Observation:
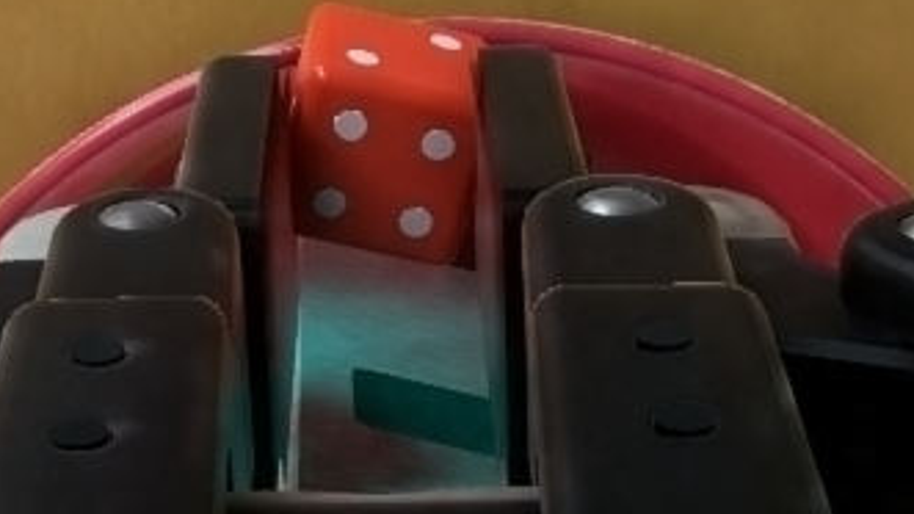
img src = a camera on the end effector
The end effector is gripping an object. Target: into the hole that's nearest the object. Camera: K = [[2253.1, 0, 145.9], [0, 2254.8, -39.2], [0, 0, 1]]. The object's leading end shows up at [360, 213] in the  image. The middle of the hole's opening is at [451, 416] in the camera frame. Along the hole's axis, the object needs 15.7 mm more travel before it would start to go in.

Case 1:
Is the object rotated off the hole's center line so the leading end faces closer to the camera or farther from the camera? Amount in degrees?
farther, 15°

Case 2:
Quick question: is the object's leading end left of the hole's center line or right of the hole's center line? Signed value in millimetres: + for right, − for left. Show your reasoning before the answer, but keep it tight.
Leading end at [360, 213], hole at [451, 416]
Gap along the axis ≈ 15.7 mm
Pushed straight in, it lands at [317, 391]
Its miss has a component of 136.2 px left
Scale that way ≈ 11.99 px/mm
Offset = 136.2 / 11.99 = 11.4 mm
So: -11.4

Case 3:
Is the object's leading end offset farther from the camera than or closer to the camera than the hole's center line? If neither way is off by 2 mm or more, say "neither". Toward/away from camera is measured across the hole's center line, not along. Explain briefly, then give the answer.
Leading end at [360, 213], hole at [451, 416]
Gap along the axis ≈ 15.7 mm
Pushed straight in, it lands at [317, 391]
Its miss has a component of 10.8 px closer to the camera
Scale that way ≈ 3.25 px/mm
Offset = 10.8 / 3.25 = 3.3 mm
So: closer

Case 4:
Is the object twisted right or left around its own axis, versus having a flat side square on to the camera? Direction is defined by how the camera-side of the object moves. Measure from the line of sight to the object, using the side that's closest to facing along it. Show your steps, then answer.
Across its leading end, its midline runs from [271, 192] to [449, 233]
Square to the camera, that would run from [272, 187] to [448, 238]
So it's rolled about 7° right
So: right

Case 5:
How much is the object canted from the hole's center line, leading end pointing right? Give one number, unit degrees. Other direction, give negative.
-2

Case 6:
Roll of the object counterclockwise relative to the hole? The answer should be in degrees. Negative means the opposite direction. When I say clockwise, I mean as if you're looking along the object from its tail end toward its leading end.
+3
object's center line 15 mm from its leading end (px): [404, 52]
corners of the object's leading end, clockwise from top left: [274, 152], [445, 191], [452, 278], [267, 236]
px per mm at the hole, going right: 12.0
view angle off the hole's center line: 74°
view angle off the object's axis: 63°
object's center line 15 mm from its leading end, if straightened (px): [401, 39]
